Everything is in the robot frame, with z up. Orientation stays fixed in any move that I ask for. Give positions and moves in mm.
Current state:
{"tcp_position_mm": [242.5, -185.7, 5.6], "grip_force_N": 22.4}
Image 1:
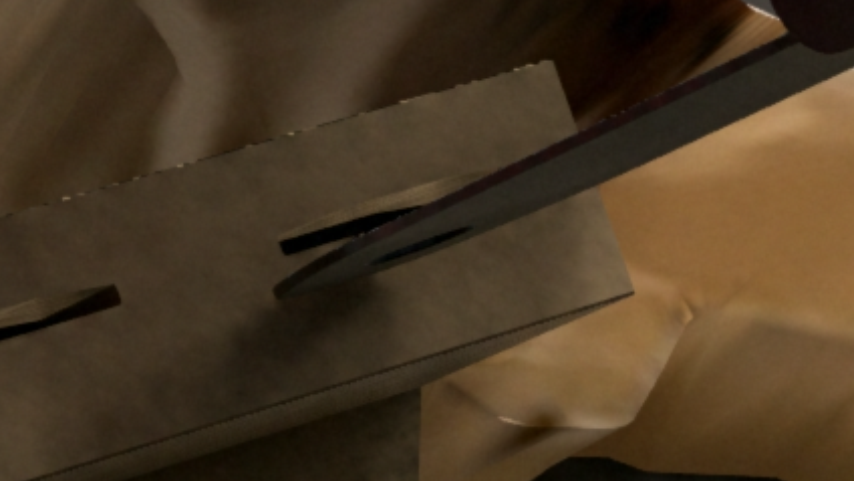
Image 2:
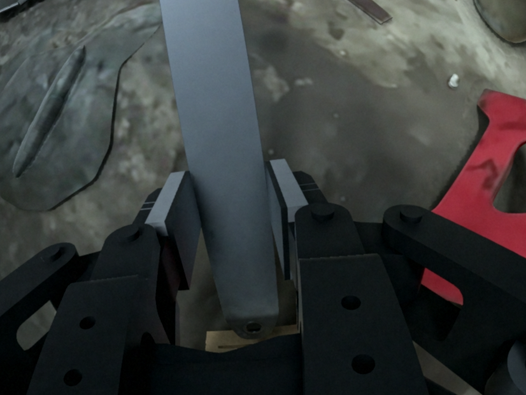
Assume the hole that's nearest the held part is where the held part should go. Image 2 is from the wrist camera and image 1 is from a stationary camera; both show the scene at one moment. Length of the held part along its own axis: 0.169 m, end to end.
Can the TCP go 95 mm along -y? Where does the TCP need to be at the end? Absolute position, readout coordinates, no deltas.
[242.5, -280.7, 5.6]
